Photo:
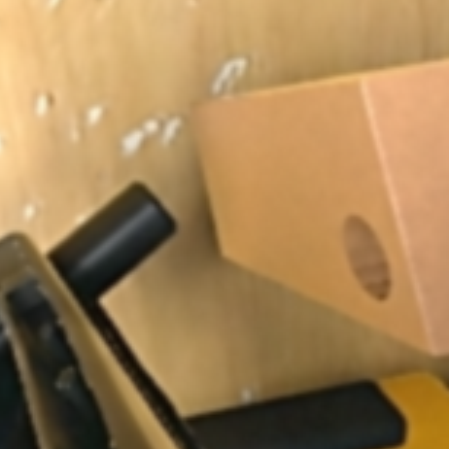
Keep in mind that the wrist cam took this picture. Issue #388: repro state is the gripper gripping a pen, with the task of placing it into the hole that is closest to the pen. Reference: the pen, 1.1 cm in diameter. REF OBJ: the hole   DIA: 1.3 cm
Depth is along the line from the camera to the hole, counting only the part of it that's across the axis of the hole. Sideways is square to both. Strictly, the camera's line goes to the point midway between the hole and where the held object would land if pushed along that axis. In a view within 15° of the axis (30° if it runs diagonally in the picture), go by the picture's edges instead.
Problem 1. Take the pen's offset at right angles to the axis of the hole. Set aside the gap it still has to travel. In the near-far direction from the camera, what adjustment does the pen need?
Move it nearer the camera.
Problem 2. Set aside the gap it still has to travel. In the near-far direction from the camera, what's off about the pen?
It's too far from the camera.
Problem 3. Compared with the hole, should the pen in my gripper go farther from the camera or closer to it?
It should go closer to the camera.
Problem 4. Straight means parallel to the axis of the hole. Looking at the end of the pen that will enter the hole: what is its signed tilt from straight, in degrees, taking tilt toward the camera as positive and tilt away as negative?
14°
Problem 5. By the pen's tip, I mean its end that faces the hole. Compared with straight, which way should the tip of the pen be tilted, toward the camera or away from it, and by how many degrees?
Away from the camera, 14°
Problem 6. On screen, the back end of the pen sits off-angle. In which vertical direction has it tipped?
Down
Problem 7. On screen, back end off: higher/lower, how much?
Lower, 27°
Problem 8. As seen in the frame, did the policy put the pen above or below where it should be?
Above
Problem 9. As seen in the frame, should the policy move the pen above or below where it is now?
Below
